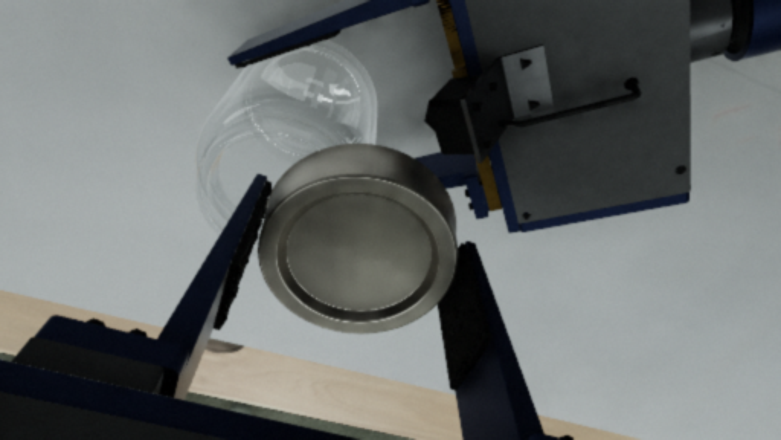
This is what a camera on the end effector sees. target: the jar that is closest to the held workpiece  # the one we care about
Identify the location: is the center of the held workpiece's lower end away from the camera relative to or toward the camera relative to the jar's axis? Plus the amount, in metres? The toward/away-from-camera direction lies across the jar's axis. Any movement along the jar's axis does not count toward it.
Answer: Away, 0.0014 m
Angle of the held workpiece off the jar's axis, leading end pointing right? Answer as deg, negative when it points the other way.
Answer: 1
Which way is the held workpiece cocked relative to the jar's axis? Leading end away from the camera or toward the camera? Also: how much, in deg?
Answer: Away, 2°
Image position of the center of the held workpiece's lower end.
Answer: (360, 230)
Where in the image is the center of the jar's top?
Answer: (276, 202)
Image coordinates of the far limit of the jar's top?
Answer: (268, 262)
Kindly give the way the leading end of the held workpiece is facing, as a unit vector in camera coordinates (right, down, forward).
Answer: [-0.01, -0.54, 0.84]
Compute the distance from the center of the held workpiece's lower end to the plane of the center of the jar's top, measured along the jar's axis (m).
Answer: 0.0061 m
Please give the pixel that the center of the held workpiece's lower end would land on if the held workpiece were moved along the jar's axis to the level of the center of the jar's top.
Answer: (361, 221)
